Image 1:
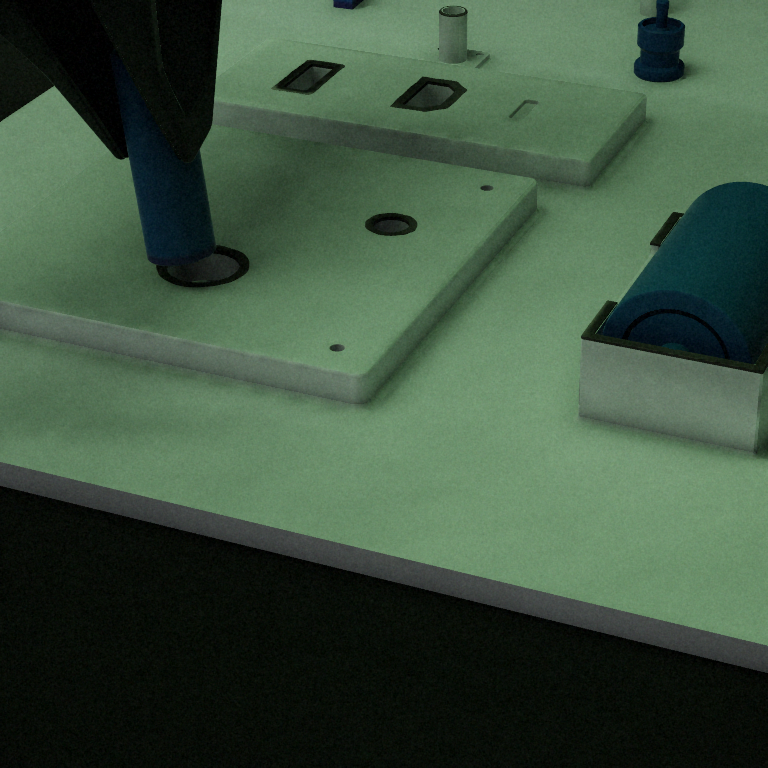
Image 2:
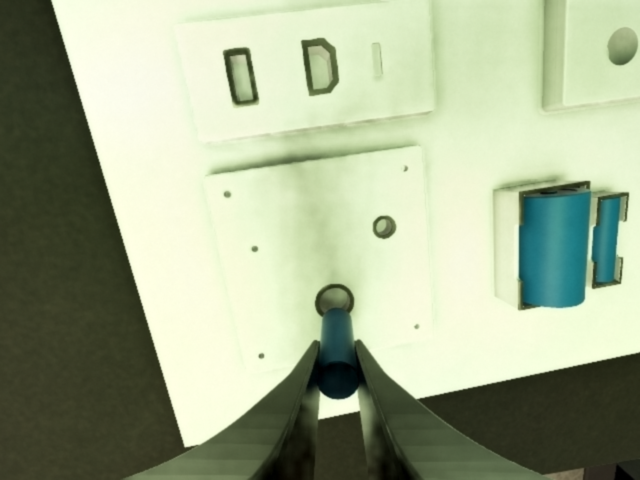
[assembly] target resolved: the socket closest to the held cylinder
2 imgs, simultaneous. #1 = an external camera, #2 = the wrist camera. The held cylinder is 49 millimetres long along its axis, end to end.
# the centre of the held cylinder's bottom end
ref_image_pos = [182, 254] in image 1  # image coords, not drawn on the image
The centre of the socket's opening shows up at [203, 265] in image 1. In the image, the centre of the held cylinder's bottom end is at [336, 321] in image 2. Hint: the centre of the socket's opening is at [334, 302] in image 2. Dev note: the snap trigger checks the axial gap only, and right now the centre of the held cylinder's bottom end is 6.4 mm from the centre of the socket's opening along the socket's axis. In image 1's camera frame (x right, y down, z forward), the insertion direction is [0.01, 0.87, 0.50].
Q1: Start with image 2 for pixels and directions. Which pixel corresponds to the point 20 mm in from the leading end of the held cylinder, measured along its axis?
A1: [337, 340]
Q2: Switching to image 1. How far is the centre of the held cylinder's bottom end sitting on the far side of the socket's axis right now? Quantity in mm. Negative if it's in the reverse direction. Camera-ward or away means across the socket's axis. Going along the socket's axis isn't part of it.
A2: -6
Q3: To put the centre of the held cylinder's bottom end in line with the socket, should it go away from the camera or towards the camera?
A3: Away
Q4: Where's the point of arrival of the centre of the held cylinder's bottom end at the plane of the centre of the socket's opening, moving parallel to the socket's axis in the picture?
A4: [183, 279]
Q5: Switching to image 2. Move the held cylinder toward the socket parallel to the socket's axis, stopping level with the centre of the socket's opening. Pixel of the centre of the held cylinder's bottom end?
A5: [335, 315]
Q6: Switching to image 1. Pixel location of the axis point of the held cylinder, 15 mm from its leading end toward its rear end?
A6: [171, 192]
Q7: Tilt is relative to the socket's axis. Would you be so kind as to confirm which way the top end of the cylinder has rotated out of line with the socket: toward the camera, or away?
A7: Away
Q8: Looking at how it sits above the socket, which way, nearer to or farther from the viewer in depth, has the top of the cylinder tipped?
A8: Away from the viewer
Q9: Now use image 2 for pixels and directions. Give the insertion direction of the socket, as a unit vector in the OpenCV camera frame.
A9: [-0.11, -0.20, 0.97]
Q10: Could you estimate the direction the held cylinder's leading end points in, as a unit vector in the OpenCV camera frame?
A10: [0.05, -0.18, 0.98]
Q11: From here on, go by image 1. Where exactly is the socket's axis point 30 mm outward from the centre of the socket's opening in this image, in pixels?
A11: [196, 147]
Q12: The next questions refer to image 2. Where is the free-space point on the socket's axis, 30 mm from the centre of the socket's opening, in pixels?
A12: [345, 330]
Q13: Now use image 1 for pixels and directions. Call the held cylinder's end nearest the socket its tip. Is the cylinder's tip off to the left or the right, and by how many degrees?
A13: The right, 6.2°
